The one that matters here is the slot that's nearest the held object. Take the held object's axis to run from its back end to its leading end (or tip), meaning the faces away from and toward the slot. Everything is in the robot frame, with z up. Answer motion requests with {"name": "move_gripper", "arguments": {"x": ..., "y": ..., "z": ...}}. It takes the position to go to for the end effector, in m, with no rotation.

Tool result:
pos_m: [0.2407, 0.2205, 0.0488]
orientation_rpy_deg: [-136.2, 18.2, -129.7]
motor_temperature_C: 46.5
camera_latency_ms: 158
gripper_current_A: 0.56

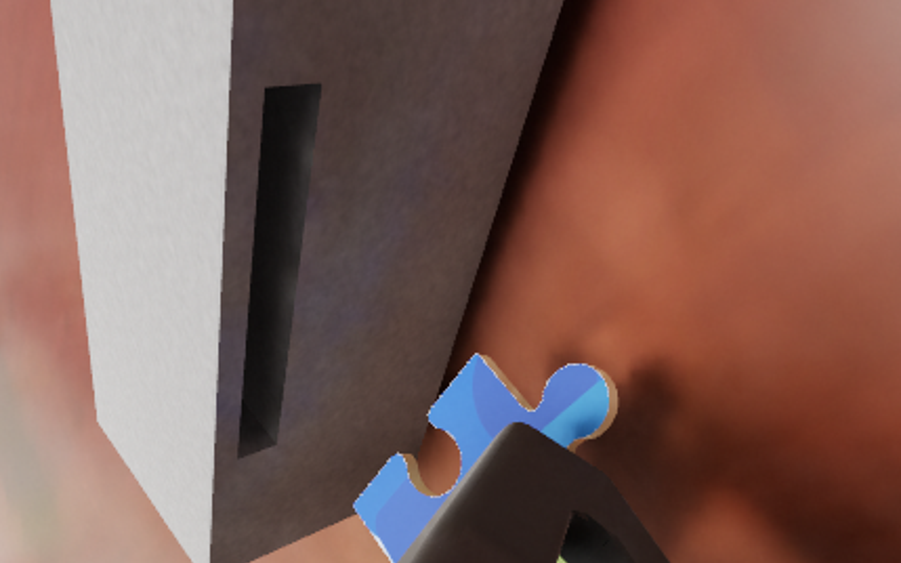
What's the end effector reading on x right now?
0.2407
